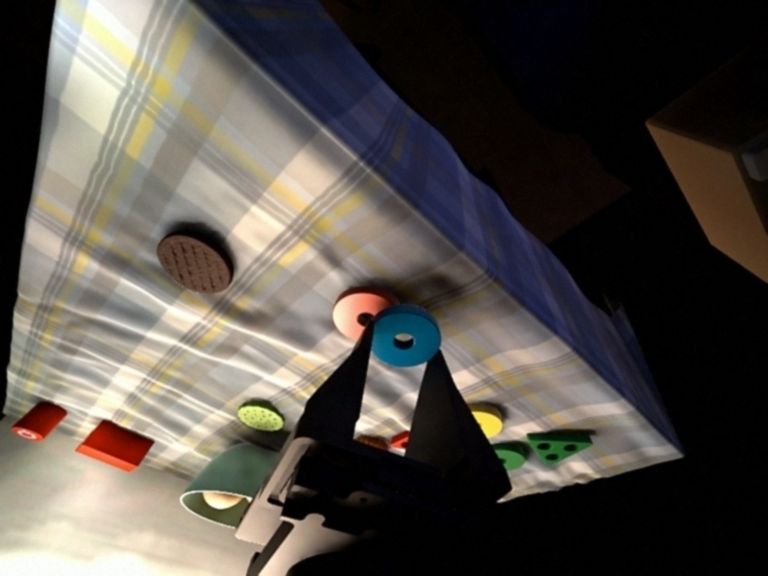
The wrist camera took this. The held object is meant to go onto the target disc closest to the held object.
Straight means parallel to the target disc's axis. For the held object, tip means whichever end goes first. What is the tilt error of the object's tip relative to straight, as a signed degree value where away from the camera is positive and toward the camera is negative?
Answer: +5°
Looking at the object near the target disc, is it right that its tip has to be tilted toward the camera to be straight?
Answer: Yes
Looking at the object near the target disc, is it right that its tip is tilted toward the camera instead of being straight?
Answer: No
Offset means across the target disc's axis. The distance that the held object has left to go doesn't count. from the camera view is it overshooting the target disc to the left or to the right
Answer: to the right
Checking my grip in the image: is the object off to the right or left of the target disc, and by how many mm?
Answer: Right, 24.2 mm
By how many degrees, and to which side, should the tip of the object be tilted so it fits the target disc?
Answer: 2° to the right
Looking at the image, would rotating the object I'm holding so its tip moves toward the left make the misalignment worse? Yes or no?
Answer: Yes
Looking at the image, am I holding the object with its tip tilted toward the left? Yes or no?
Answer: Yes
